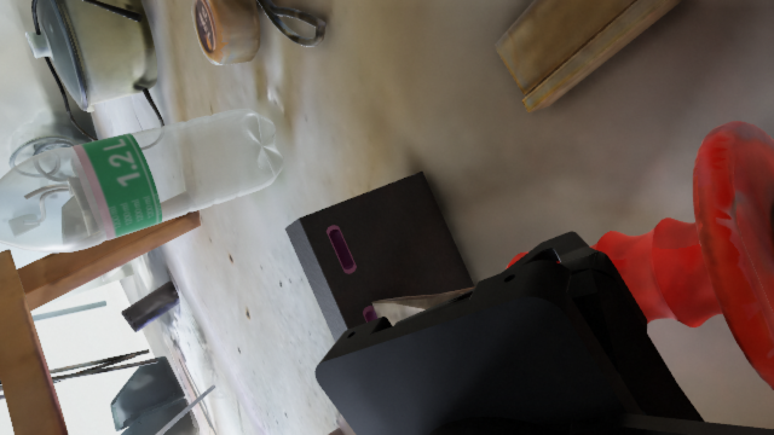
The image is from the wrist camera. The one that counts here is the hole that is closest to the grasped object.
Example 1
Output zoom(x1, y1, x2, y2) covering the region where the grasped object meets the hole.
zoom(310, 260, 440, 390)
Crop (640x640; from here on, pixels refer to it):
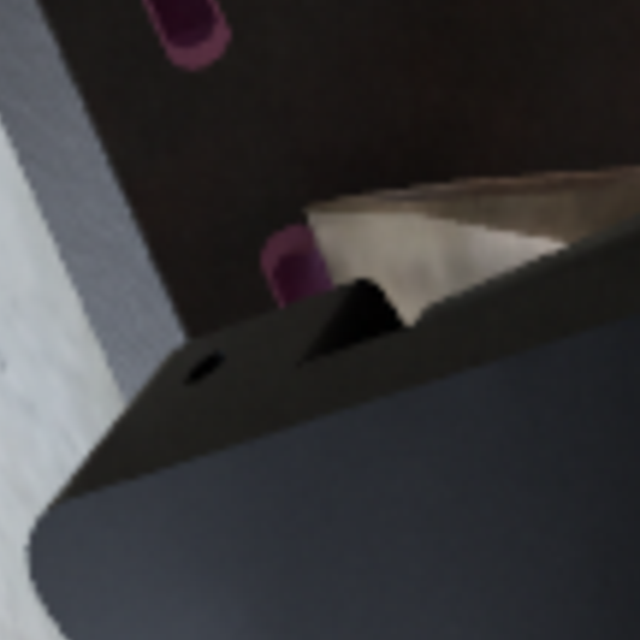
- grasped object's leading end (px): (343, 300)
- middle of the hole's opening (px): (333, 346)
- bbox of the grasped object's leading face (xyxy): [301, 207, 385, 394]
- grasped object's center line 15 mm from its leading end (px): (419, 289)
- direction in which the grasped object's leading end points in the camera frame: [-0.58, 0.25, 0.78]
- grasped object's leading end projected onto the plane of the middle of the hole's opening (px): (324, 303)
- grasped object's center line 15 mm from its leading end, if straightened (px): (405, 292)
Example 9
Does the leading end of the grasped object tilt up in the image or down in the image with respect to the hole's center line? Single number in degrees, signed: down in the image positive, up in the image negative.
+1
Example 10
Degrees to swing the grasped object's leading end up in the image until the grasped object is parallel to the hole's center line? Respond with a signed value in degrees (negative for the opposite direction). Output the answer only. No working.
+1
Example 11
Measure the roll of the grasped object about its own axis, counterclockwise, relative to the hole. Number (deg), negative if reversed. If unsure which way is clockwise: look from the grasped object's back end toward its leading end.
-1
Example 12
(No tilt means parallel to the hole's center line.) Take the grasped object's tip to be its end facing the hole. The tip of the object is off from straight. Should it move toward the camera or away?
away
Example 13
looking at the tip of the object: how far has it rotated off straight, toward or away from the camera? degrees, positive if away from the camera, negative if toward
-7°
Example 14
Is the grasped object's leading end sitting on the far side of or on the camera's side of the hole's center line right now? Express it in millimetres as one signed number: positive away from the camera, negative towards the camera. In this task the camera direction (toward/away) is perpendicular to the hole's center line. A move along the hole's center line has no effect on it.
-0.6
